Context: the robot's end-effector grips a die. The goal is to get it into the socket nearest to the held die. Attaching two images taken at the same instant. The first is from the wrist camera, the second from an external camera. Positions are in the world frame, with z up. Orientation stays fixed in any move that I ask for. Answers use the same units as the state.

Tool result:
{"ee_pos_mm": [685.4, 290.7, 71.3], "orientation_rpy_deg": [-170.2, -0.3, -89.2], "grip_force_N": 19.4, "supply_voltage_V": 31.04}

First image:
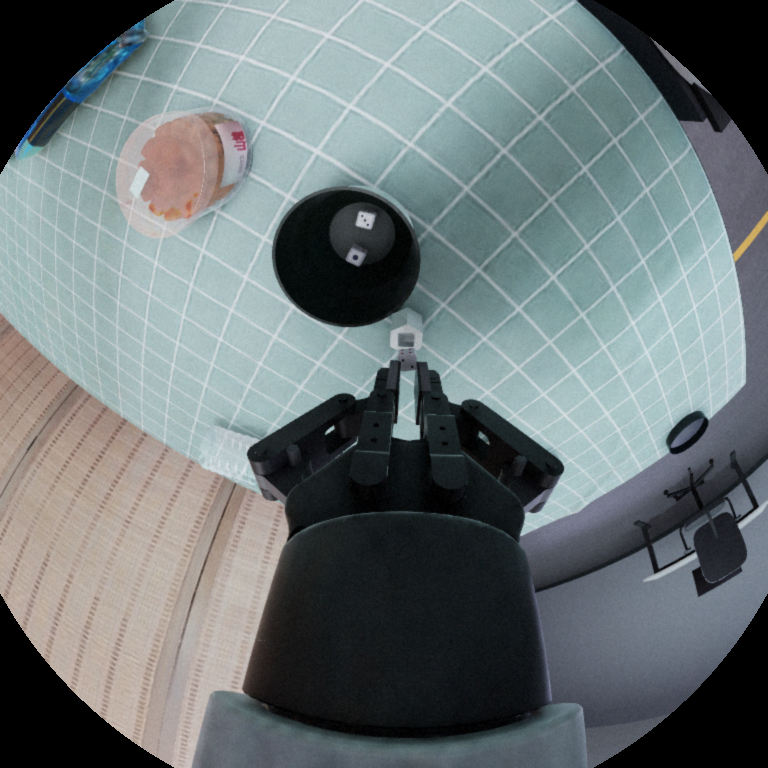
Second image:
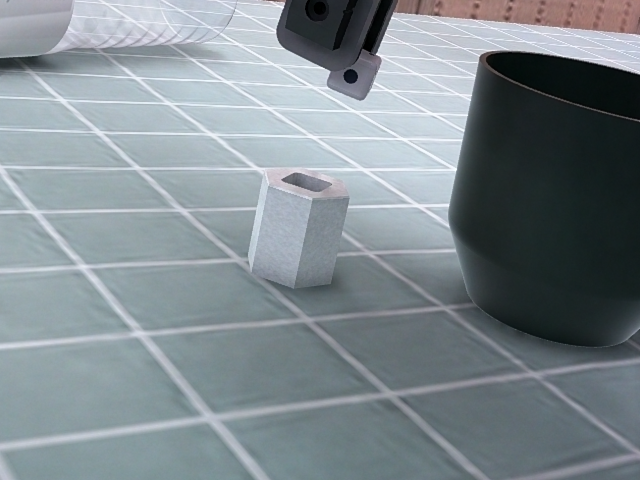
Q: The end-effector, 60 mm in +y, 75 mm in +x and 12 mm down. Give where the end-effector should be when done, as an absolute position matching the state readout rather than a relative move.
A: [760.4, 350.7, 59.3]

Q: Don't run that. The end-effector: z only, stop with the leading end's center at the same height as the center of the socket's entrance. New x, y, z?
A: [685.4, 290.7, 42.7]
